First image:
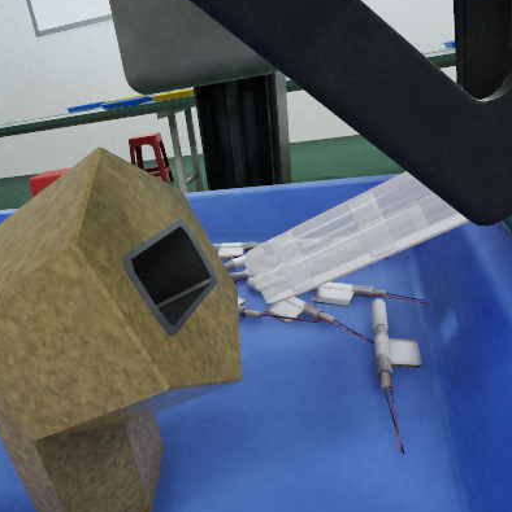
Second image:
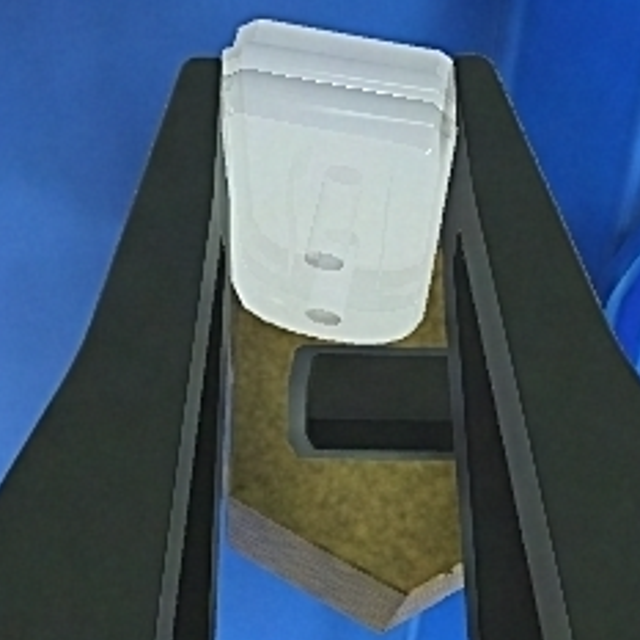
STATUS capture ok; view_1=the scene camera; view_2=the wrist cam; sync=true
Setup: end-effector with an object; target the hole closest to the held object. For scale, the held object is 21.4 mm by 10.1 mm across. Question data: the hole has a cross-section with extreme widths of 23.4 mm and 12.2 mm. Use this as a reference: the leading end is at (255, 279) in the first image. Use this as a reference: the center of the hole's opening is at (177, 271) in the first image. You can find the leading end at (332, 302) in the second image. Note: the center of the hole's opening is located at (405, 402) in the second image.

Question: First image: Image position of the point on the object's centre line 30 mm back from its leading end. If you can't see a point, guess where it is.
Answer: (421, 202)

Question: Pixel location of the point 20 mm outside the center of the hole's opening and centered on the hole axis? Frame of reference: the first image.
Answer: (279, 216)

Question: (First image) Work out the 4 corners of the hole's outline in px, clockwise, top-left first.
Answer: (128, 261), (182, 224), (213, 278), (170, 329)

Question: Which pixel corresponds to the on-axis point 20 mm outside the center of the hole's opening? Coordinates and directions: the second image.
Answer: (428, 344)

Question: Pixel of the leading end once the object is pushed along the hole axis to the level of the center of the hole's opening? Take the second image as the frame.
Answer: (327, 328)

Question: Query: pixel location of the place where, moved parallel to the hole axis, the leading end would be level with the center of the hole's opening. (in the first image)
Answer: (218, 297)

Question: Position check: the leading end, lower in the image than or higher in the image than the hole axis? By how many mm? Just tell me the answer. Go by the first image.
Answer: lower, 7.6 mm

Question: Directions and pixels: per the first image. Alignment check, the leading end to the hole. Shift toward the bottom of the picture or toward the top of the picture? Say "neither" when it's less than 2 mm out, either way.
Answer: up

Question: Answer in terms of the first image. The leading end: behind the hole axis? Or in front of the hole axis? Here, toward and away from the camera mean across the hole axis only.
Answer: behind

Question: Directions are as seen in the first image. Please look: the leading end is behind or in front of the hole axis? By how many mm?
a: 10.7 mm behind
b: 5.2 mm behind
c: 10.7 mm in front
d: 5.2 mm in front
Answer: a

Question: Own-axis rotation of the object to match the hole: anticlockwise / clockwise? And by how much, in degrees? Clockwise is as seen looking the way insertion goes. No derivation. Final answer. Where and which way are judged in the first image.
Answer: anticlockwise, 11.5°

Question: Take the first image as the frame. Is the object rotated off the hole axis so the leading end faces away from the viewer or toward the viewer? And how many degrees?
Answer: toward, 3.6°

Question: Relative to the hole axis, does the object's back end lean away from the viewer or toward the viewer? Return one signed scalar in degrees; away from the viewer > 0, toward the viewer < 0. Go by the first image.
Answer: 3.6

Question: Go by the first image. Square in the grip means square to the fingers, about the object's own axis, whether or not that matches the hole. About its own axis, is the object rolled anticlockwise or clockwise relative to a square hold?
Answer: clockwise
